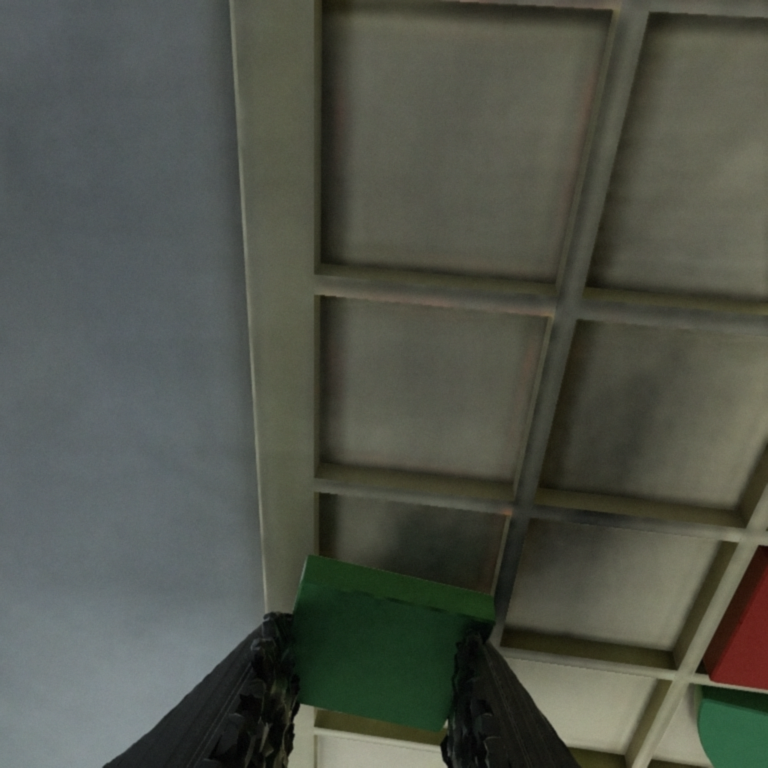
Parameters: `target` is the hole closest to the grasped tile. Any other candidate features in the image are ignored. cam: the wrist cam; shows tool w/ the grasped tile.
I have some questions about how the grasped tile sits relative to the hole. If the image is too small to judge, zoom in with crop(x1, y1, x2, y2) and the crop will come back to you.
crop(200, 398, 570, 768)
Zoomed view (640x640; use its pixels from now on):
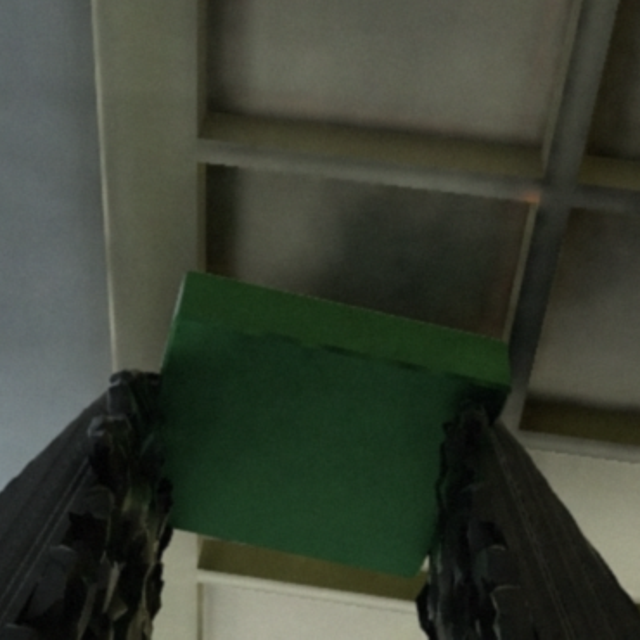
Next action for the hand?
Tilt the grasped tile's back end 3° to the left, pivoting on its leading end. Turn it 11° anticlockwise, as seen from its back end. Move the grasped tile 2 mm to the right and 6 mm nearer to the camera. Then guide it straight in.
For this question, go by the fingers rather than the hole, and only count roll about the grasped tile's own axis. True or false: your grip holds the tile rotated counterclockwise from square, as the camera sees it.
False
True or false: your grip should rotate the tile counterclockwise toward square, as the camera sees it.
True
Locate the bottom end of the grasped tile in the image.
(310, 408)
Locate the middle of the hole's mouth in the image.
(353, 302)
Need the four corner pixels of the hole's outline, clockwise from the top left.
(194, 158), (540, 201), (492, 428), (195, 386)
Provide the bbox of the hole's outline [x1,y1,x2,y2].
[194, 158, 540, 428]
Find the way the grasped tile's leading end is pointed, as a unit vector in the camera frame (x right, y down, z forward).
[0.07, -0.51, 0.86]
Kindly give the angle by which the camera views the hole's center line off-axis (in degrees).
48°
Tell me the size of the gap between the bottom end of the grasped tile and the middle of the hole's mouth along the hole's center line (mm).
7 mm
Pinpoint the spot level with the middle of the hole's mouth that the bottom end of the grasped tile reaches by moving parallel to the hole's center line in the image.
(320, 341)
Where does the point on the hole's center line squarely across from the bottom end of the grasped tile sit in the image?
(344, 368)
